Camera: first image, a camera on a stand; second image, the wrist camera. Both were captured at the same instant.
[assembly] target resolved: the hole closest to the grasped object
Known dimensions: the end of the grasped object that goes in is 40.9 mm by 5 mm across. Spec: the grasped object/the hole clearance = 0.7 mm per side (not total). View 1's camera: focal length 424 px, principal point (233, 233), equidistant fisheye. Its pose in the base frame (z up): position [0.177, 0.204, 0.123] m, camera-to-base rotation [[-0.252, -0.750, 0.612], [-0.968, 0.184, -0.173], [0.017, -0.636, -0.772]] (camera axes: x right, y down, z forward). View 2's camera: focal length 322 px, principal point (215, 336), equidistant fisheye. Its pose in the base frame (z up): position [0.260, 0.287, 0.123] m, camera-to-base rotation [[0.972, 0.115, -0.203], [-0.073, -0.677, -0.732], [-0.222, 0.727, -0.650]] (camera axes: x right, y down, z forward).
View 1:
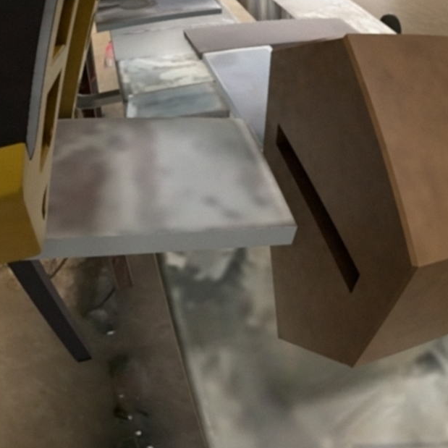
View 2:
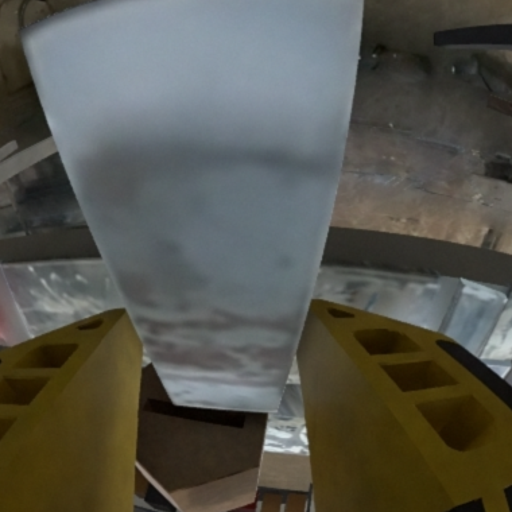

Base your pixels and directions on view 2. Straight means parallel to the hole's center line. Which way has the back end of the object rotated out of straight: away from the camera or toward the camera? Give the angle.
Toward the camera, 10°
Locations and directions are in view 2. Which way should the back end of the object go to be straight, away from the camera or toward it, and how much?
Away from the camera, 10 degrees.
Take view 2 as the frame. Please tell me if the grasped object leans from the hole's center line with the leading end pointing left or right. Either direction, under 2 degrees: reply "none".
none
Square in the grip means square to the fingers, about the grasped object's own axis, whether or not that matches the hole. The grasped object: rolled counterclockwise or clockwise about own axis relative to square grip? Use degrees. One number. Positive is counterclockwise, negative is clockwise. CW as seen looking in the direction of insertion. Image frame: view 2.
-7
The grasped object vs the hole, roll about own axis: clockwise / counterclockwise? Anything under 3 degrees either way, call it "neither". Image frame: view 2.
Counterclockwise
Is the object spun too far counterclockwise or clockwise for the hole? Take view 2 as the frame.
Counterclockwise
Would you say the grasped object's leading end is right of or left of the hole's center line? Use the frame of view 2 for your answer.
Right
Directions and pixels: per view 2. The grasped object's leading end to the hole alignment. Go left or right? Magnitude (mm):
13.3 mm left
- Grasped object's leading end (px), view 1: (267, 172)
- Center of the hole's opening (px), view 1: (311, 197)
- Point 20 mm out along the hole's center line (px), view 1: (211, 214)
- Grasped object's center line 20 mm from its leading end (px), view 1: (176, 173)
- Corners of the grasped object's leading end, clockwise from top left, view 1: (246, 118), (301, 225), (295, 244), (242, 135)
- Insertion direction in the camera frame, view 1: [0.97, -0.18, 0.17]
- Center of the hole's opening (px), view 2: (192, 413)
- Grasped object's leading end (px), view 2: (225, 404)
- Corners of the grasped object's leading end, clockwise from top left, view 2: (175, 394), (277, 401), (276, 413), (173, 405)
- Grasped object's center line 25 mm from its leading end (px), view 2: (222, 376)
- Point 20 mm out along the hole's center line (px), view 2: (185, 385)
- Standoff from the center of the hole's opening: 4.7 mm
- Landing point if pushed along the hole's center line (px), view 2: (225, 410)
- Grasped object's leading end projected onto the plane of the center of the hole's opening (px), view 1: (287, 168)
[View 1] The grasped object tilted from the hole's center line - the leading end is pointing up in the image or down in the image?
Down
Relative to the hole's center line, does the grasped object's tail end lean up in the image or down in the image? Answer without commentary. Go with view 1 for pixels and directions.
Up
